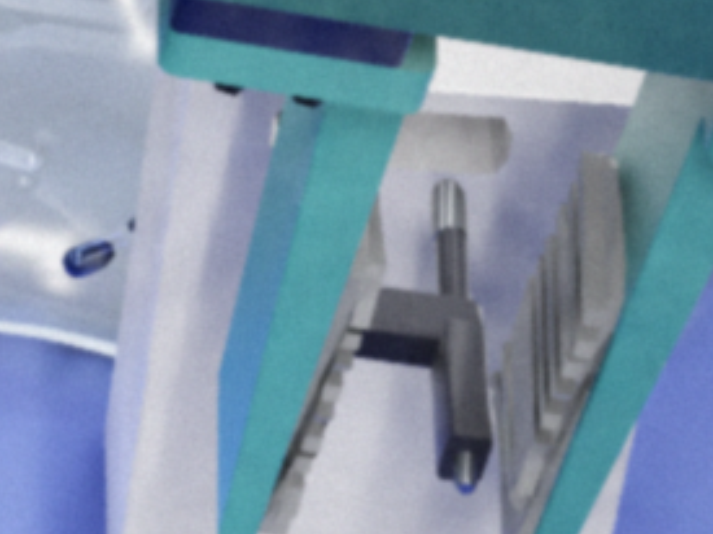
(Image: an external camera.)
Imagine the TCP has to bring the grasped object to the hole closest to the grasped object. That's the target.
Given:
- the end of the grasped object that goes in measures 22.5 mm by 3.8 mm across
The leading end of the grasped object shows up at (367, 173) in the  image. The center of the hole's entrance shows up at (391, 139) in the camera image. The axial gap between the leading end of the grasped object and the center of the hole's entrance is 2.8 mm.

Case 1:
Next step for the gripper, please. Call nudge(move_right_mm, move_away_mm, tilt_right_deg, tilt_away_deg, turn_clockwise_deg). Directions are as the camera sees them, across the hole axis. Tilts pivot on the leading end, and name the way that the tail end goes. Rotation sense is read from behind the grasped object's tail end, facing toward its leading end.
nudge(3.0, -2.6, 0, 0, -6)
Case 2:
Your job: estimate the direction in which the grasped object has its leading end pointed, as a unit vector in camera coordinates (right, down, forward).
[-0.07, -0.69, 0.72]
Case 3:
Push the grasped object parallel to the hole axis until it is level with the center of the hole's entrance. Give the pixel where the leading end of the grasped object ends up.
(366, 157)
